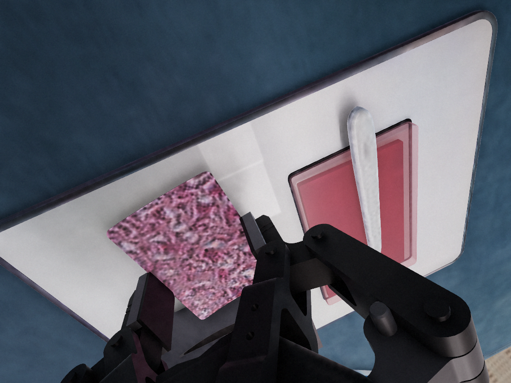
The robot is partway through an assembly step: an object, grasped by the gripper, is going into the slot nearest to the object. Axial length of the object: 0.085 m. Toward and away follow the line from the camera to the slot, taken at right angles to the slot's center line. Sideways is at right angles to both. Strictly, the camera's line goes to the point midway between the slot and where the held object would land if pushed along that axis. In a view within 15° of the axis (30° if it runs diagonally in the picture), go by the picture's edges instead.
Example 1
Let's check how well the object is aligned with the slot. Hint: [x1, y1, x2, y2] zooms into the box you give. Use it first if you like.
[110, 140, 350, 380]
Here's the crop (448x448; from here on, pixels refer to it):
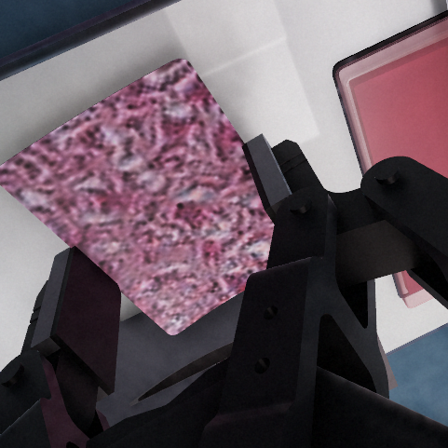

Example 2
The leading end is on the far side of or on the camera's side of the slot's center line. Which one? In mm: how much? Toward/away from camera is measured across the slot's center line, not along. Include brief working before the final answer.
Leading end at [244, 292], slot at [216, 356]
Gap along the axis ≈ 15.6 mm
Pushed straight in, it lands at [260, 317]
Its miss has a component of 1.9 px away from the camera
Scale that way ≈ 2.53 px/mm
Offset = 1.9 / 2.53 = 0.8 mm
Answer: Far side, 0.8 mm

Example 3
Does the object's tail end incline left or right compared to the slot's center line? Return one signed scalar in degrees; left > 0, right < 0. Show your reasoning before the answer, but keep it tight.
Leading end at [244, 292]
50 mm back along its center line: [163, 199]
If it were straight, that would be at [183, 194]
The difference has a component of 19.0 px left
At about 3.74 px/mm, that's 19.0 / 3.74 = 5.1 mm
Its tail end leans asin(5.1 / 50) = 6° that way, so its leading end points right
Answer: 6

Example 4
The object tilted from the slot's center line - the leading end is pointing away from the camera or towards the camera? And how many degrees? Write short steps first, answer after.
If it were straight, the object would be seen about 38° from end-on
It's seen about 42° from end-on
Its tail end leans 42 - 38 = 4° away from the camera, so its leading end points towards the camera
Answer: Towards, 4°
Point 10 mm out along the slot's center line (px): [205, 341]
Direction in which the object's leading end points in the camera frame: [0.43, 0.71, 0.56]
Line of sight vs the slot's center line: 35°
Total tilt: 7°
